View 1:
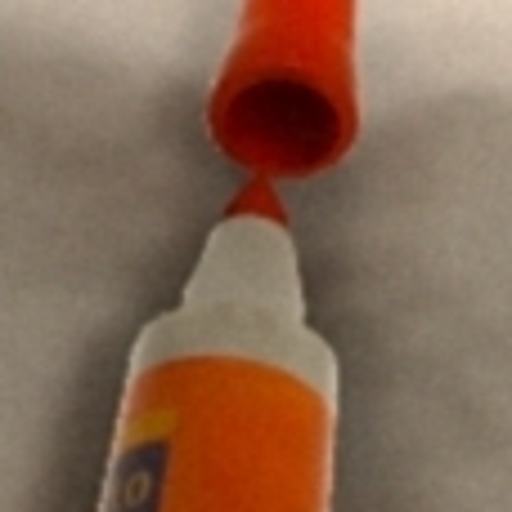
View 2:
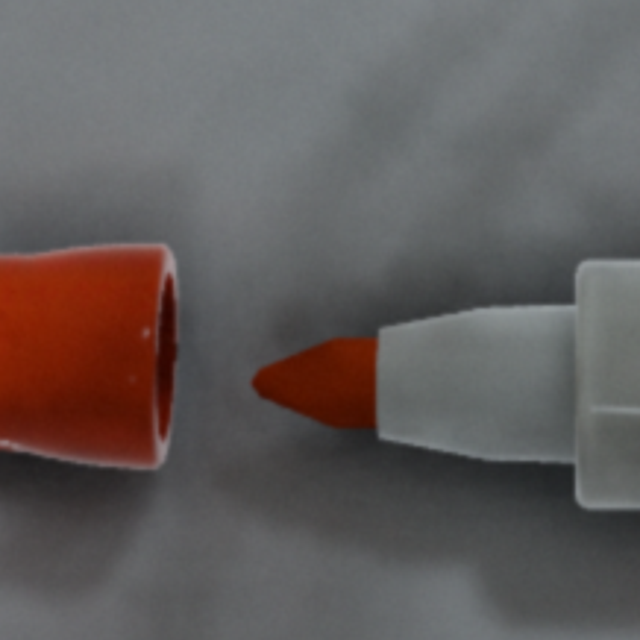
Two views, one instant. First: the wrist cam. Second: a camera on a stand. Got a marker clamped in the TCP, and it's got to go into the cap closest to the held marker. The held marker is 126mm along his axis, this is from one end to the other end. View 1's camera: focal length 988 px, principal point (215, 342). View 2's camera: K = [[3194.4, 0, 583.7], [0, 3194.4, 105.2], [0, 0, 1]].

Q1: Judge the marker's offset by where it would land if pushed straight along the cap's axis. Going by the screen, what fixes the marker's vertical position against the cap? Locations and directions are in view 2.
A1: Bring it higher

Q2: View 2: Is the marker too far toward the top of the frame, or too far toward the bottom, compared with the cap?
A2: Too far toward the bottom

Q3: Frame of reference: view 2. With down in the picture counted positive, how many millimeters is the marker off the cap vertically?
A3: 2 mm

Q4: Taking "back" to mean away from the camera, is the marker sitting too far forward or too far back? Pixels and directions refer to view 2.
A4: too far back

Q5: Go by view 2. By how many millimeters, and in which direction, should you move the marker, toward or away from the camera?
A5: 1 mm toward the camera
